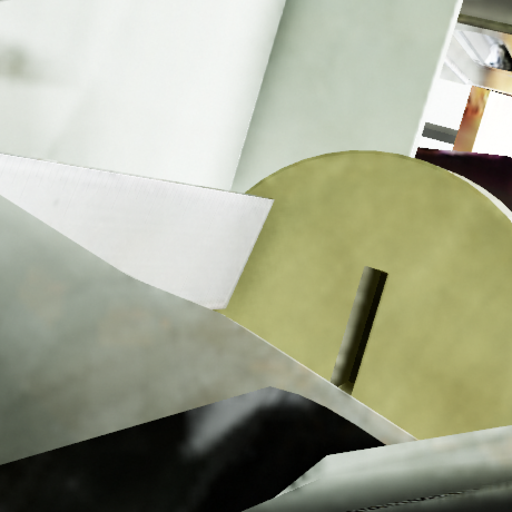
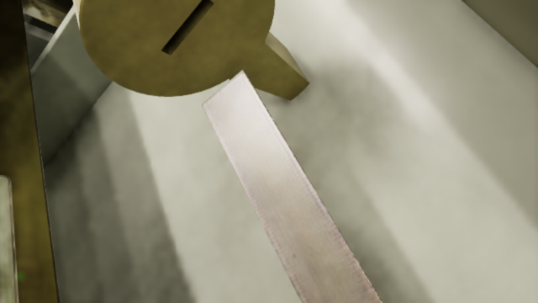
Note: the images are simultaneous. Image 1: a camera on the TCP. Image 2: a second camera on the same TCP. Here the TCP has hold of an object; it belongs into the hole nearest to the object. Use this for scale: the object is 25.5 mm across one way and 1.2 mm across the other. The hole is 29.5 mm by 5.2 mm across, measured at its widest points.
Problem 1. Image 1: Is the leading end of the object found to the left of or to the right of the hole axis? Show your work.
Leading end at [247, 253], hole at [356, 334]
Gap along the axis ≈ 13.9 mm
Pushed straight in, it lands at [266, 252]
Its miss has a component of 89.7 px left
Scale that way ≈ 4.53 px/mm
Offset = 89.7 / 4.53 = 19.8 mm
Answer: left
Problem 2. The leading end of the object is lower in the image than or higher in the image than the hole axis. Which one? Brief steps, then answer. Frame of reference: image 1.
Leading end at [247, 253], hole at [356, 334]
Gap along the axis ≈ 13.9 mm
Pushed straight in, it lands at [266, 252]
Its miss has a component of 80.3 px toward the top of the picture
Scale that way ≈ 4.59 px/mm
Offset = 80.3 / 4.59 = 17.5 mm
Answer: higher
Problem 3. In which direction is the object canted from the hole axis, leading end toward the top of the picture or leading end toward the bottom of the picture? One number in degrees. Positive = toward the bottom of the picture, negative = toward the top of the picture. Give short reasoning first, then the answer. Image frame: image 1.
Leading end at [247, 253]
50 mm back along its center line: [133, 248]
If it were straight, that would be at [160, 260]
The difference has a component of 11.7 px toward the top of the picture
At about 5.91 px/mm, that's 11.7 / 5.91 = 2.0 mm
Its rear end leans asin(2.0 / 50) = 2° that way, so its leading end points toward the bottom of the picture
Answer: +2
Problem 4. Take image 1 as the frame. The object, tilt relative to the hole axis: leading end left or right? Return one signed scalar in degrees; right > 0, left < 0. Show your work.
Leading end at [247, 253]
50 mm back along its center line: [133, 248]
If it were straight, that would be at [160, 260]
The difference has a component of 27.5 px left
At about 5.47 px/mm, that's 27.5 / 5.47 = 5.0 mm
Its rear end leans asin(5.0 / 50) = 6° that way, so its leading end points right
Answer: +6
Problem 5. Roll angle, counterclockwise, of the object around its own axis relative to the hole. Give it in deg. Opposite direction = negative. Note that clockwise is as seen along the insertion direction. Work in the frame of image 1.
-8
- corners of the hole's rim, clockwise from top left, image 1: [364, 265], [388, 272], [348, 404], [325, 395]
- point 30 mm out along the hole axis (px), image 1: [324, 349]
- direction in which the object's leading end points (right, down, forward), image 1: [0.50, 0.07, 0.86]
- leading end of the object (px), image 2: [222, 87]
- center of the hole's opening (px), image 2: [186, 27]
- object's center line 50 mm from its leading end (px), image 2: [272, 179]
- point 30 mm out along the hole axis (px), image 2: [210, 77]
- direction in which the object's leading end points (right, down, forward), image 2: [-0.45, -0.80, 0.40]
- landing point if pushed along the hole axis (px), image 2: [212, 67]
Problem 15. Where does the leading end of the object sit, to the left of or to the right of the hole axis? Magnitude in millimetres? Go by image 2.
right, 2.6 mm
